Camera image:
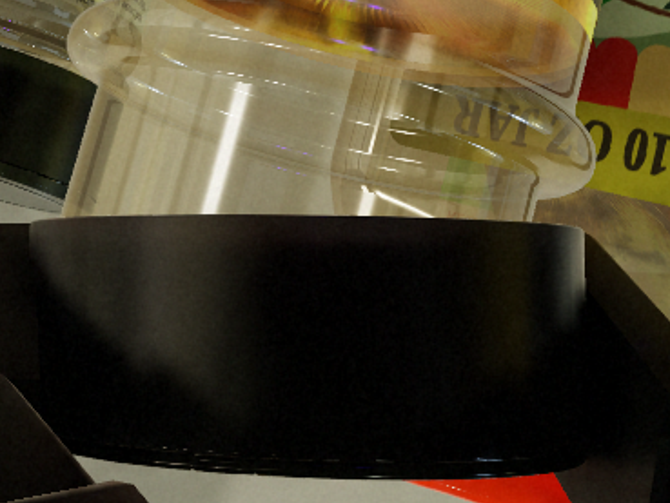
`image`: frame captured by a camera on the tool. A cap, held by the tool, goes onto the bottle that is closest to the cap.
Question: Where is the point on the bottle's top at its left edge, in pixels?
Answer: (72, 73)
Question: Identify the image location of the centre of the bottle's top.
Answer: (312, 135)
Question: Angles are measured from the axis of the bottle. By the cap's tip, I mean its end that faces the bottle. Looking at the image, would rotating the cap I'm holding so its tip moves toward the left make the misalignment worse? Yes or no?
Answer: Yes
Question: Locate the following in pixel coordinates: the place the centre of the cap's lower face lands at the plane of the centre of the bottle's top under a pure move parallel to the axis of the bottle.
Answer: (320, 136)
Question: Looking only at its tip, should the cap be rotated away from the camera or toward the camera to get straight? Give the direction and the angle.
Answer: Away from the camera, 5°
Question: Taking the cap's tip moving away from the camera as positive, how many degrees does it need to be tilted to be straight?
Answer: 5°
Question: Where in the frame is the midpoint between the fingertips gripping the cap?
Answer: (270, 298)
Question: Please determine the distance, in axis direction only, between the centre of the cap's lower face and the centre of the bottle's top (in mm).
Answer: 9.8 mm
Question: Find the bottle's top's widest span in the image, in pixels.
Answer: 514 px
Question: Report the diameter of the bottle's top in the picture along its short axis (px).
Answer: 93 px
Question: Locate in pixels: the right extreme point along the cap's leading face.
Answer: (578, 230)
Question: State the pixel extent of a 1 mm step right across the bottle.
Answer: 9.7
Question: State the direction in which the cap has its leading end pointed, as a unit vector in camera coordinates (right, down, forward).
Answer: [0.02, -0.99, 0.12]
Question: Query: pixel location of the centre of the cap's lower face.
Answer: (296, 226)
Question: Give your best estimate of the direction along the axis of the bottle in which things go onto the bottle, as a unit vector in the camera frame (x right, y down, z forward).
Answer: [0.28, -0.95, 0.15]
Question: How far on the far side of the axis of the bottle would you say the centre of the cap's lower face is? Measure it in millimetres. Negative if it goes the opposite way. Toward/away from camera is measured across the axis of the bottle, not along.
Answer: -0.5
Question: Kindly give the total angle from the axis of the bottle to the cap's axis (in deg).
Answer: 15°
